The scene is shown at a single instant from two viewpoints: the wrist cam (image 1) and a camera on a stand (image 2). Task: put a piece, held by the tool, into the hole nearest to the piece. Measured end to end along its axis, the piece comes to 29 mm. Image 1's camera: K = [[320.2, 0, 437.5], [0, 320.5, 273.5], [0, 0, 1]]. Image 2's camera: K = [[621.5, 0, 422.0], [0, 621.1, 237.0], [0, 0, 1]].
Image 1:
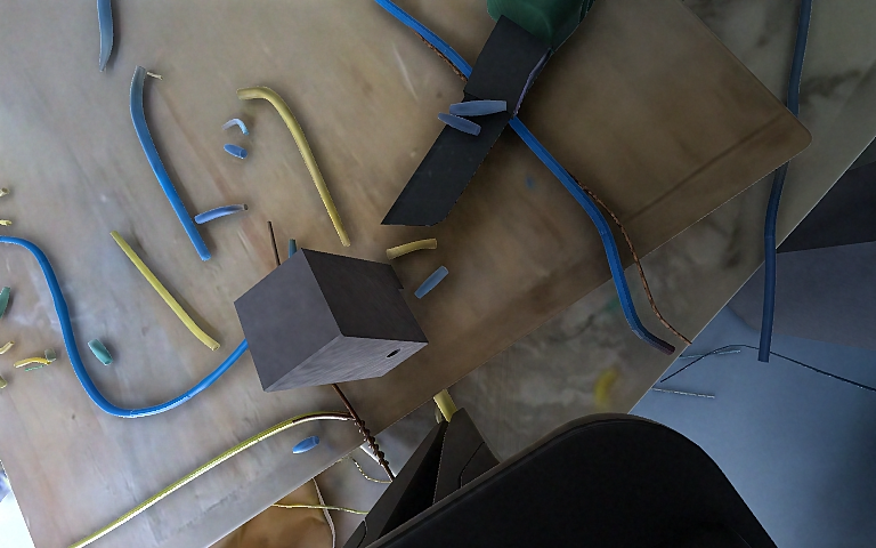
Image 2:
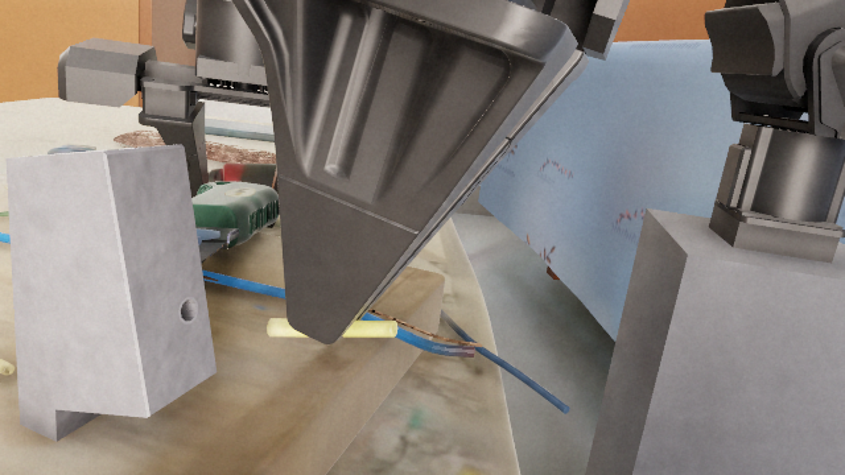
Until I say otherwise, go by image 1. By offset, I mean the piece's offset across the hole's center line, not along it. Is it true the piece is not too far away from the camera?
No

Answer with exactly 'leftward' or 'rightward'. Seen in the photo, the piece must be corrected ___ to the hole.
leftward
